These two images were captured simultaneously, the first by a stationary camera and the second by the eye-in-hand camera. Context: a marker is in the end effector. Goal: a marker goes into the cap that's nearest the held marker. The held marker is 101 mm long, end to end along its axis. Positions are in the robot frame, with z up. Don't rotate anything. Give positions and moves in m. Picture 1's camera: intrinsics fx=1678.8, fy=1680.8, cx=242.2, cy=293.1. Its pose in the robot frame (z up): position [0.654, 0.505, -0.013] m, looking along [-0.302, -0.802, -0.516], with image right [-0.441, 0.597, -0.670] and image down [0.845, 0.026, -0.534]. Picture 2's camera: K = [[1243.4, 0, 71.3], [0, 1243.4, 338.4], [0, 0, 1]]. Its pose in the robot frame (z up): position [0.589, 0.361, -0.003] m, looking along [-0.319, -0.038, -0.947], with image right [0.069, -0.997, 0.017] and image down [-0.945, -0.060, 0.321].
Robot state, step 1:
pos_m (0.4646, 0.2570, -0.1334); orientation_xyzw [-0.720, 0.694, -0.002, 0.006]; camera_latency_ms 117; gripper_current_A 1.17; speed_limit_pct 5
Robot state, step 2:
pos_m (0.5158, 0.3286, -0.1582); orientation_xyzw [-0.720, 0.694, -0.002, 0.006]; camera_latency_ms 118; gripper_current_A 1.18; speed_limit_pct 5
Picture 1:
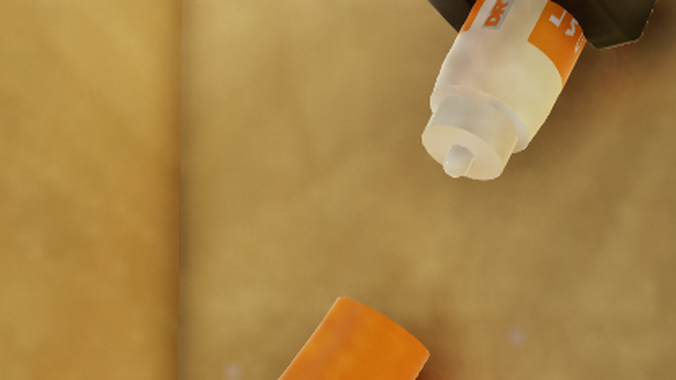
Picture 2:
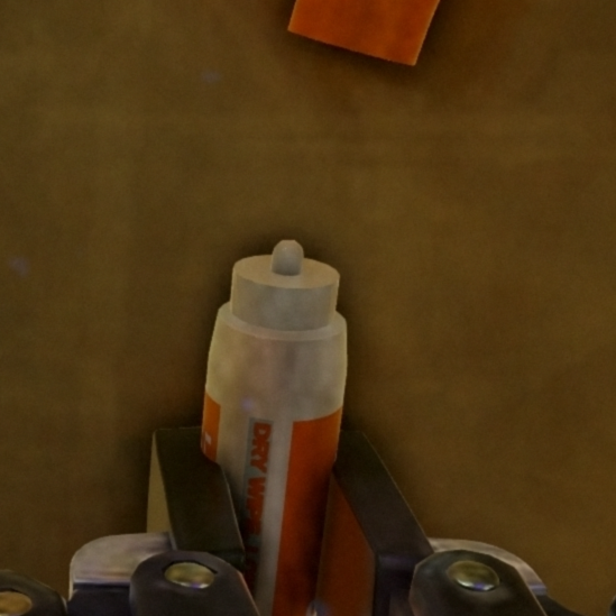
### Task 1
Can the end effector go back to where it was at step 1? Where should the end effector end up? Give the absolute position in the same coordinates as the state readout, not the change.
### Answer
(0.4646, 0.2570, -0.1334)
